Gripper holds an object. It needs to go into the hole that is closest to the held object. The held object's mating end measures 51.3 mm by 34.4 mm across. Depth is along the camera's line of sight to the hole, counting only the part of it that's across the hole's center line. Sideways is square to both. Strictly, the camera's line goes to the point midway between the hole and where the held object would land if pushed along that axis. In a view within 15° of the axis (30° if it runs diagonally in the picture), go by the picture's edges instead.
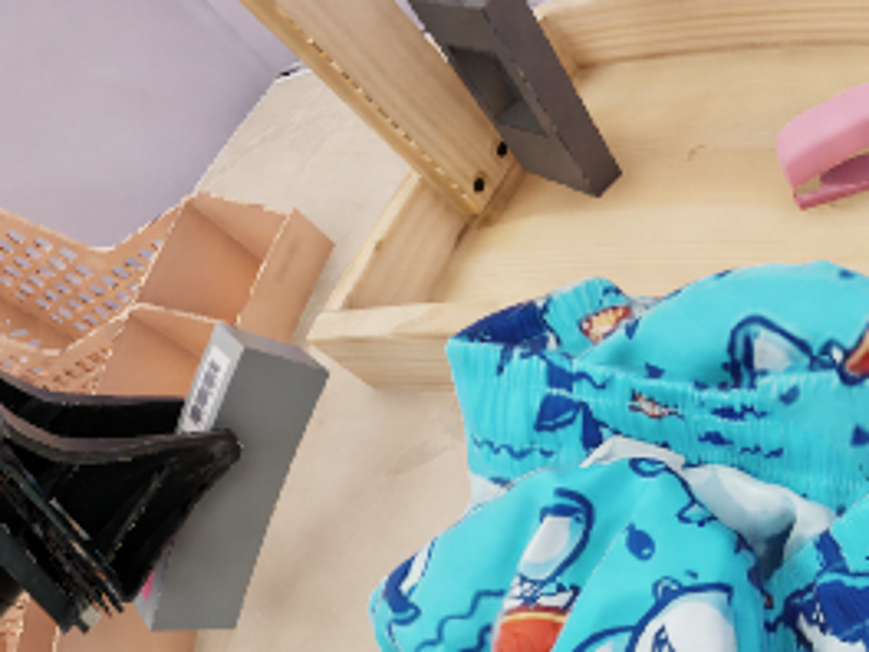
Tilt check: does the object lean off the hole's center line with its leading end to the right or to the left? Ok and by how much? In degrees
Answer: left, 11°
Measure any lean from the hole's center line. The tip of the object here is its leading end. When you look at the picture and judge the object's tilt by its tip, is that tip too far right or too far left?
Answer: The tip is too far left.
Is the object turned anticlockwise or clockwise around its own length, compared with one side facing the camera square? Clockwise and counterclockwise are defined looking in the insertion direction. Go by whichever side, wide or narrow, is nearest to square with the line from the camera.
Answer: clockwise
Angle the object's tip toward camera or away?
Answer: away
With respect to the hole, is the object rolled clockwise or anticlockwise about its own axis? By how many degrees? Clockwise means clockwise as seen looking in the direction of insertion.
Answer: 0°
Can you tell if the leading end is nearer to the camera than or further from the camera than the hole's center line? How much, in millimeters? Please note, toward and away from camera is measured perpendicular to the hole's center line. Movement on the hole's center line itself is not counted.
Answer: Hard to tell from this view: probably between 0.0 mm and 18.0 mm further. A closer look or another angle would help.
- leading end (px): (274, 346)
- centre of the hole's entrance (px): (496, 90)
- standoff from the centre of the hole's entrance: 143.6 mm
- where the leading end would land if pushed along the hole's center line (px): (491, 90)
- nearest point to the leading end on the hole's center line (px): (276, 348)
